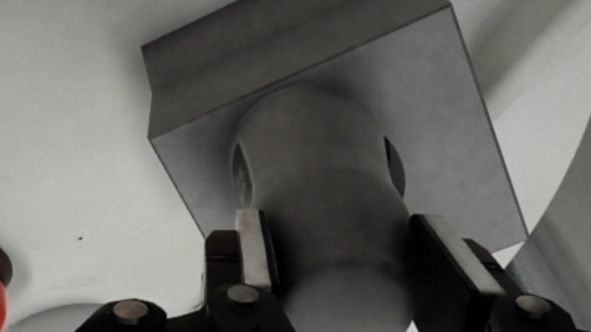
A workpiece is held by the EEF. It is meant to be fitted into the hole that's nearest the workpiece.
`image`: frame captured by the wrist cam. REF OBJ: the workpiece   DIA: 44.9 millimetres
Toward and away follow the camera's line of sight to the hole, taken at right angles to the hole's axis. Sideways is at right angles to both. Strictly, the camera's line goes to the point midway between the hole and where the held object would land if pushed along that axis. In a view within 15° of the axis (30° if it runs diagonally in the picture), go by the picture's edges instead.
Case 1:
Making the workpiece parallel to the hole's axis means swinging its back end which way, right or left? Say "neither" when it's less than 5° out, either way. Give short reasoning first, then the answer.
Leading end at (306, 156)
50 mm back along its center line: (333, 258)
If it were straight, that would be at (338, 254)
The difference has a component of 6.5 px left
At about 4.43 px/mm, that's 6.5 / 4.43 = 1.5 mm
Its back end leans asin(1.5 / 50) = 2° that way, so its leading end points right
=> neither
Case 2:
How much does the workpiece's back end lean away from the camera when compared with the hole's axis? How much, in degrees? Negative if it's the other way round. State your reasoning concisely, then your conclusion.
If it were straight, the workpiece would be seen about 28° from end-on
It's seen about 29° from end-on
Its back end leans 29 - 28 = 1° away from the camera, so its leading end points towards the camera
=> 1
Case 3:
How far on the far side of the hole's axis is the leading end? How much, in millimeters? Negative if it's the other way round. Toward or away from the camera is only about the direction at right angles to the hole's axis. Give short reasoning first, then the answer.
Leading end at (306, 156), hole at (322, 191)
Gap along the axis ≈ 1.0 mm
Pushed straight in, it lands at (305, 154)
Its miss has a component of 40.0 px towards the camera
Scale that way ≈ 2.97 px/mm
Offset = 40.0 / 2.97 = 13.5 mm
=> -13.5
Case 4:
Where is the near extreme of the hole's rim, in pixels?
(298, 121)
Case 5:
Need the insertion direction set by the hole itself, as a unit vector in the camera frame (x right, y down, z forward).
[-0.01, -0.43, 0.90]
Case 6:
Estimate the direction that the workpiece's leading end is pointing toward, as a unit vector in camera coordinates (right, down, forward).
[0.02, -0.45, 0.89]
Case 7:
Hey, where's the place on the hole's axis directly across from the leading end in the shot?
(323, 193)
